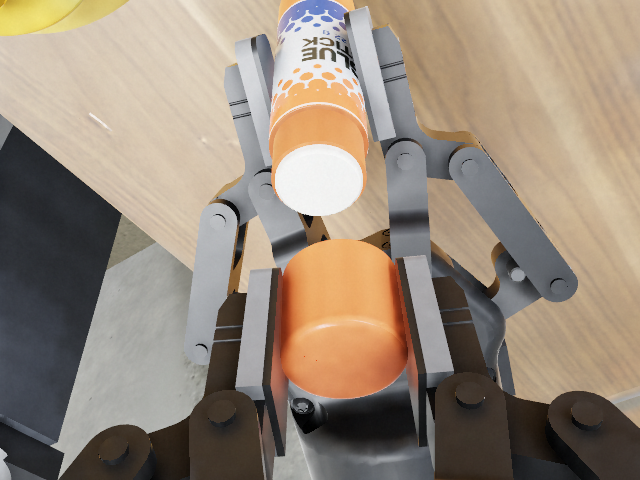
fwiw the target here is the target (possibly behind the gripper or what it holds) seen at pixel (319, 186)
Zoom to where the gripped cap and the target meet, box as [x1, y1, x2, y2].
[120, 110, 480, 470]
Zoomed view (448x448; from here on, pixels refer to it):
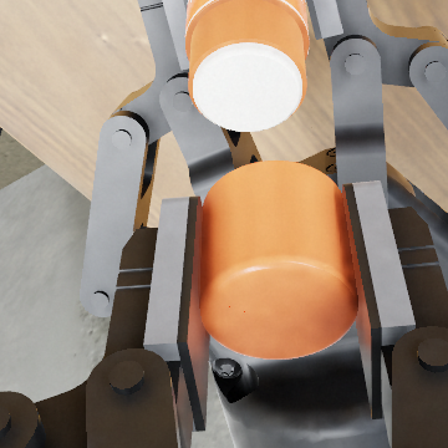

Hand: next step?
Tilt the gripped cap's tail end 3 degrees away from the camera, pivoting on its leading end. Shift the gripped cap 4.1 mm left and 7.8 mm toward the camera. Then push it straight on.

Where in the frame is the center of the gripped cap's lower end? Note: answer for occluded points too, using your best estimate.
(273, 213)

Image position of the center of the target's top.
(248, 94)

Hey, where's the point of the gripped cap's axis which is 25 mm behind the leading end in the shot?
(279, 318)

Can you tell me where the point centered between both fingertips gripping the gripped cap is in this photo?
(275, 249)

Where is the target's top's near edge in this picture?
(246, 50)

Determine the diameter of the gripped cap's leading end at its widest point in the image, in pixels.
143 px

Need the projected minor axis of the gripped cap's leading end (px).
101 px

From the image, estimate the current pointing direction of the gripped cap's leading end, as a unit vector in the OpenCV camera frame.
[-0.02, -0.66, 0.75]

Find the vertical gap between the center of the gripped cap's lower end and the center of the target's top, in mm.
26.1 mm

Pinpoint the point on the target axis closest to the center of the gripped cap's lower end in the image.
(250, 185)

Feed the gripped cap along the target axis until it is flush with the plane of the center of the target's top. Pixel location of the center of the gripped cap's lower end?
(268, 122)
